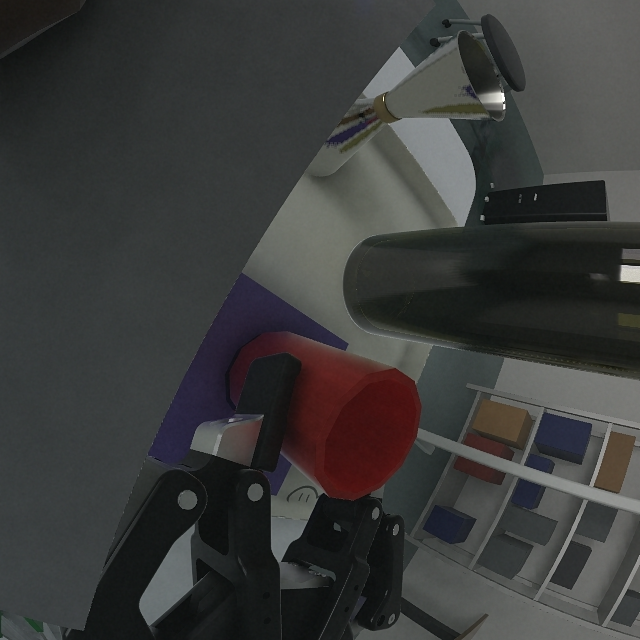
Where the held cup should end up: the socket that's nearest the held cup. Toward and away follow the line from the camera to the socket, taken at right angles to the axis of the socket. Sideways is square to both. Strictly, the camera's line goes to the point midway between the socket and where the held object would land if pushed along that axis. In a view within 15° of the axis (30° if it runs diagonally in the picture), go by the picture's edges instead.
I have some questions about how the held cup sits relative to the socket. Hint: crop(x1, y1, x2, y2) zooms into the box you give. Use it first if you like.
crop(160, 250, 420, 510)
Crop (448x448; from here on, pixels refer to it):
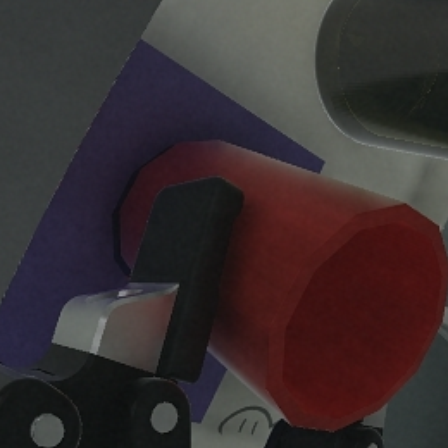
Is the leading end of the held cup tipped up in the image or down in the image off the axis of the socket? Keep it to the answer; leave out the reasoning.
up
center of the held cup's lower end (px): [197, 222]
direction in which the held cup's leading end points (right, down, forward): [-0.57, -0.14, 0.81]
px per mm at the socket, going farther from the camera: 3.1
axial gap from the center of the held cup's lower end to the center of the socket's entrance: 3.7 mm
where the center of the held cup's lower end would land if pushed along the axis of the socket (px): [190, 218]
